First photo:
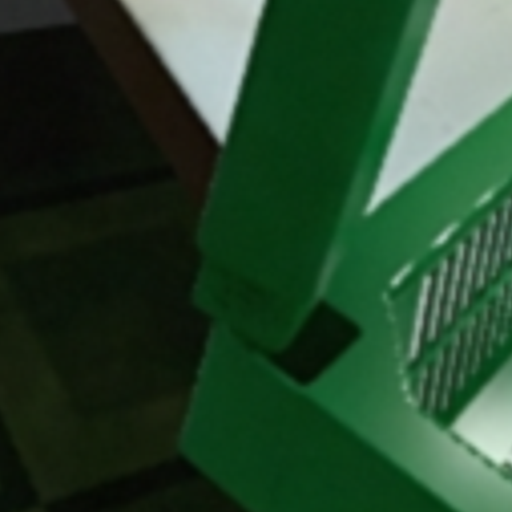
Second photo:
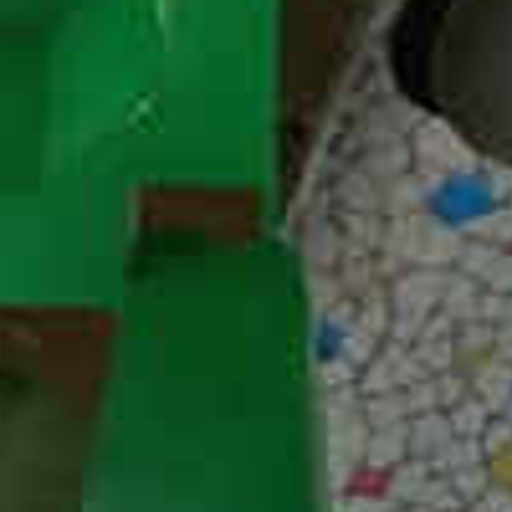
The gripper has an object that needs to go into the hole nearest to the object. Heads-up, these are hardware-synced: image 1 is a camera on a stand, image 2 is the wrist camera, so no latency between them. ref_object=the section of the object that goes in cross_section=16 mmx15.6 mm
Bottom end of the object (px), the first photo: (257, 297)
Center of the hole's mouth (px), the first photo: (293, 327)
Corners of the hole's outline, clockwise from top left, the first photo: (220, 323), (284, 272), (365, 332), (304, 389)
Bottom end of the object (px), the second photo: (230, 310)
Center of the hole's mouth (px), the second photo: (194, 252)
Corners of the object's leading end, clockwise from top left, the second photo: (150, 257), (286, 236), (307, 362), (175, 382)
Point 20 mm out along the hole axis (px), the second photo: (189, 314)
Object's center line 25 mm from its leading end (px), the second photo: (226, 394)
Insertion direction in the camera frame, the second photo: [-0.03, -0.36, 0.93]
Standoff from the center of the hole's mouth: 5 mm
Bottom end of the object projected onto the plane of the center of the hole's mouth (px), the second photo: (230, 295)
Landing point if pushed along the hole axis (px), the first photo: (250, 321)
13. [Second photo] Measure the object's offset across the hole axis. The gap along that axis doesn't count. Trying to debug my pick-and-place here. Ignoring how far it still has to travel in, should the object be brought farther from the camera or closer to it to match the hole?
Closer
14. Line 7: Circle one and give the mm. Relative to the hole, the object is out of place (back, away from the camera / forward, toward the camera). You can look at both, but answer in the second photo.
Back, away from the camera, 5 mm
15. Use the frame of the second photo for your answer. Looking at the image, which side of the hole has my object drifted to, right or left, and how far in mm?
Right, 4 mm
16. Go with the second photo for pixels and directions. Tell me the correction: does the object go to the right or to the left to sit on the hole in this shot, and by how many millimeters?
To the left, 4 millimeters
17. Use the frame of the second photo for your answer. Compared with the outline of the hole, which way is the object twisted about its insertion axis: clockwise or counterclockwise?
It's twisted counterclockwise.
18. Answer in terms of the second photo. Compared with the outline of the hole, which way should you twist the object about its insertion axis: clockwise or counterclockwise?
Twist it clockwise.
